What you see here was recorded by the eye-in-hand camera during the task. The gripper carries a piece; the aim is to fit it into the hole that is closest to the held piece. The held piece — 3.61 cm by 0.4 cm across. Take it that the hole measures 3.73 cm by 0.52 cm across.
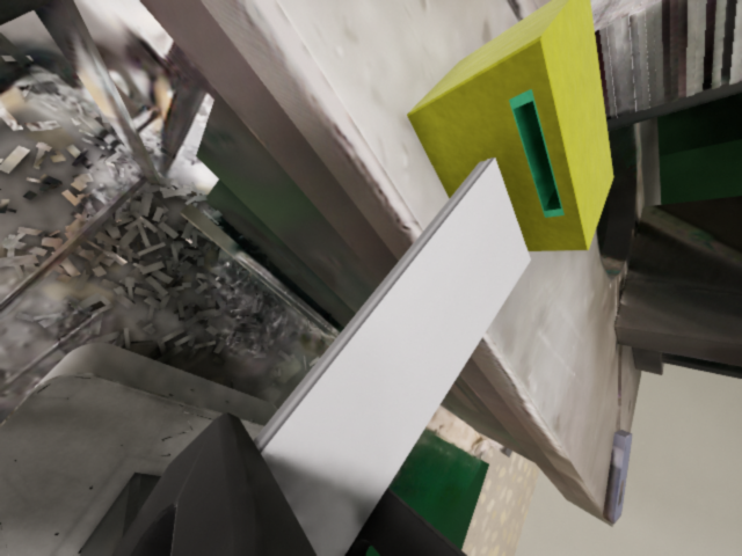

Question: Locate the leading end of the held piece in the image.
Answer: [508, 215]
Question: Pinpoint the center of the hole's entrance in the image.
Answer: [539, 163]
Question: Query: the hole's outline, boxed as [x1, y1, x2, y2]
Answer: [513, 100, 561, 210]
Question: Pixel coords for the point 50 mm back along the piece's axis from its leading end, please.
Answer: [404, 362]
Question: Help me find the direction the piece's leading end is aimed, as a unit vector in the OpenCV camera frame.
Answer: [0.62, -0.74, 0.27]
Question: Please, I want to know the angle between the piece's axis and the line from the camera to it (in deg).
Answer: 48.7°
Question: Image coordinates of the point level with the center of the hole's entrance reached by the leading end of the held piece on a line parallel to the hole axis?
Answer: [536, 163]
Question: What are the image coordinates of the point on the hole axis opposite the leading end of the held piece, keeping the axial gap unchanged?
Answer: [510, 215]
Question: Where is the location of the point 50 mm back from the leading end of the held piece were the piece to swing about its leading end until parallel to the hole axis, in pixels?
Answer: [423, 370]
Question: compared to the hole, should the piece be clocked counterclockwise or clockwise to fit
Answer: counterclockwise
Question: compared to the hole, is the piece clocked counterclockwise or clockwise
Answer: clockwise
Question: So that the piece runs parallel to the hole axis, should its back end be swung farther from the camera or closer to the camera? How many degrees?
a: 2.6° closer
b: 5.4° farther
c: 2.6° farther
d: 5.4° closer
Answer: d
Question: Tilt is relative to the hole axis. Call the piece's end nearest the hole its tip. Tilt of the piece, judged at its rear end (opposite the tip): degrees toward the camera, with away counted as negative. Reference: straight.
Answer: -5.4°
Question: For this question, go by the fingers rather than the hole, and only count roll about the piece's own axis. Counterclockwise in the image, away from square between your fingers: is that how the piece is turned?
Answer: No
